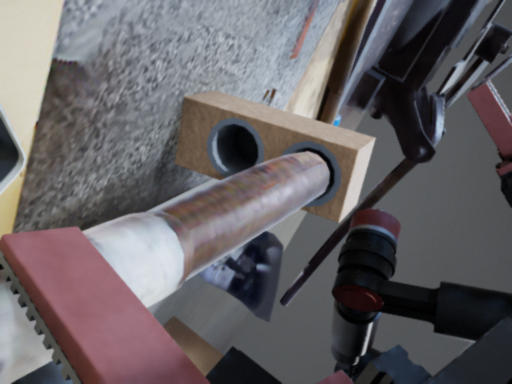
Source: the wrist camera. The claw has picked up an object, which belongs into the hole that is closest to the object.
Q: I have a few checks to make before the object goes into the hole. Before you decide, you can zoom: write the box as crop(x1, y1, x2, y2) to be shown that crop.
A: crop(210, 100, 360, 250)
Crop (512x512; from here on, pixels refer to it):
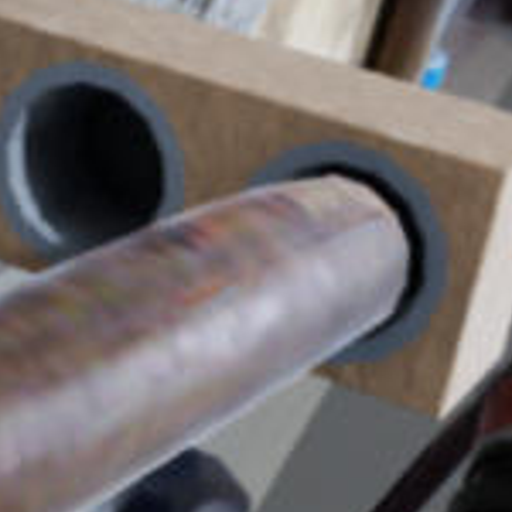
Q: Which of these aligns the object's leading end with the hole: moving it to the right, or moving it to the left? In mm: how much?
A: 0 mm
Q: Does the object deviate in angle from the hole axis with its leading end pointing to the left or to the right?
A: Right
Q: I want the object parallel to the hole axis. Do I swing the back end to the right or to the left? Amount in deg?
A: Right, 2.2 deg
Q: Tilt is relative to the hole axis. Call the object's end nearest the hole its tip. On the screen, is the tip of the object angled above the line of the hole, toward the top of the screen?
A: No
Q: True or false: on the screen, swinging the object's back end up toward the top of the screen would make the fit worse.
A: True
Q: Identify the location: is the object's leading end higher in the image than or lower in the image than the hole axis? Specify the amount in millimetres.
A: 0 mm
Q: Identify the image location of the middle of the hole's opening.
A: (336, 254)
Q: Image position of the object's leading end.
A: (332, 256)
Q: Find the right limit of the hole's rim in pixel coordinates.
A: (426, 264)
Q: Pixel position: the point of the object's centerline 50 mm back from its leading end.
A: (191, 323)
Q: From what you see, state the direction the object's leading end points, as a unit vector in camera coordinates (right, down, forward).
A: [0.45, -0.20, 0.87]
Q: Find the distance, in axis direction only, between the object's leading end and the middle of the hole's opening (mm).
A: 2 mm
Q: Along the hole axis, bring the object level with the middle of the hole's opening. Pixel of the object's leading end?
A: (336, 253)
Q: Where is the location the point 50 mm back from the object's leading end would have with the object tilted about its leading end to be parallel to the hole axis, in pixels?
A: (203, 343)
